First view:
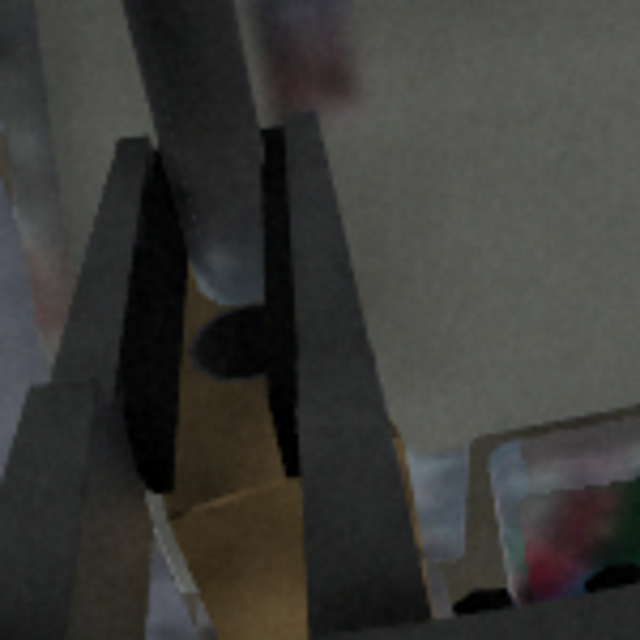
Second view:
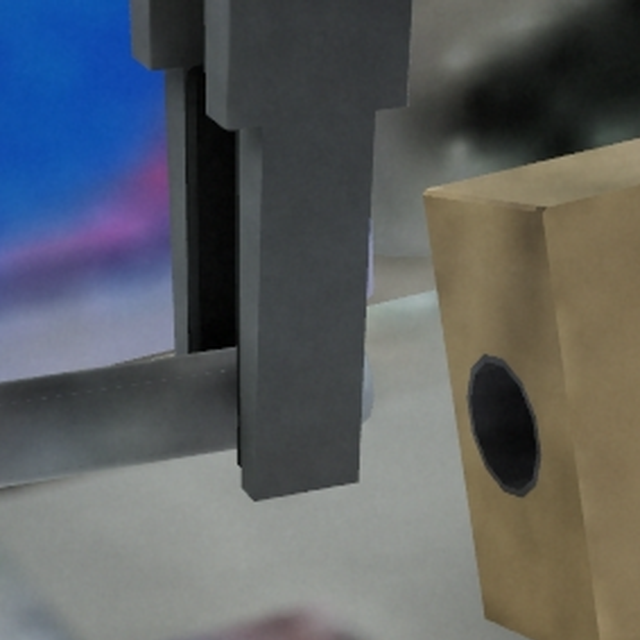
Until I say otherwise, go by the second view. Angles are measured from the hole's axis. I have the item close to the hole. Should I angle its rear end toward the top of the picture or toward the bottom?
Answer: Bottom
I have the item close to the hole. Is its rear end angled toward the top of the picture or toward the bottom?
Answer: Top
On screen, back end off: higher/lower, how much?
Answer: Higher, 5.3°
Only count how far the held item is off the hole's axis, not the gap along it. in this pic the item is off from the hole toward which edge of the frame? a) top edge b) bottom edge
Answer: a
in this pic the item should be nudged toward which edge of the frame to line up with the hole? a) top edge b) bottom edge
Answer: b
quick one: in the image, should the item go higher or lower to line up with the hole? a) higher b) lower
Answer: b
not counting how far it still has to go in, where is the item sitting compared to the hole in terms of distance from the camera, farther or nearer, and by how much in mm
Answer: nearer, 2.0 mm
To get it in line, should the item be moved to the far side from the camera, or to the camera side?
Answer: To the far side from the camera, 2.0 mm.
